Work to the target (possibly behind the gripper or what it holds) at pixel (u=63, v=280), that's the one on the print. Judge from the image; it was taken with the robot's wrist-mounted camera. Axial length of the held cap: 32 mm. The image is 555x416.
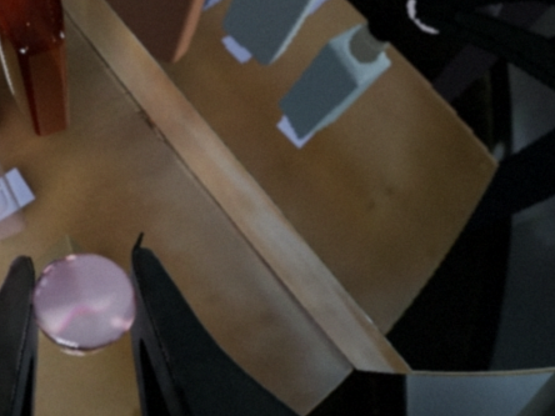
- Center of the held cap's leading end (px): (81, 317)
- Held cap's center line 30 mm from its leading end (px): (84, 300)
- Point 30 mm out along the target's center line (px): (58, 275)
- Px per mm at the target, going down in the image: 3.5
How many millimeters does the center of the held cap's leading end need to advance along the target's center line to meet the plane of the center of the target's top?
Can't tell exactly when looking along the axis: about 7 to 22 mm. A look from the side would help.
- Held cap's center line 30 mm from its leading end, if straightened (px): (82, 325)
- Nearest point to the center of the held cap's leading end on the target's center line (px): (61, 278)
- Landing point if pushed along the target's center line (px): (81, 315)
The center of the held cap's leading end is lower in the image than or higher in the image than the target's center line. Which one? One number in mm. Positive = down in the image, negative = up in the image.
9.9
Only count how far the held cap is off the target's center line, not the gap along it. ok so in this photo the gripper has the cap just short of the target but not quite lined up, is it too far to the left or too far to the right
too far to the right
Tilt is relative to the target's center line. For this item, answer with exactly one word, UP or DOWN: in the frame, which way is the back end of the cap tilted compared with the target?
UP
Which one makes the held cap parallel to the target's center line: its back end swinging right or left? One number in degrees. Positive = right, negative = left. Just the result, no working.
-1
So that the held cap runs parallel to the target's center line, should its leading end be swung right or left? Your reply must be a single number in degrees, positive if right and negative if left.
1
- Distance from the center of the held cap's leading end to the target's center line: 11.0 mm
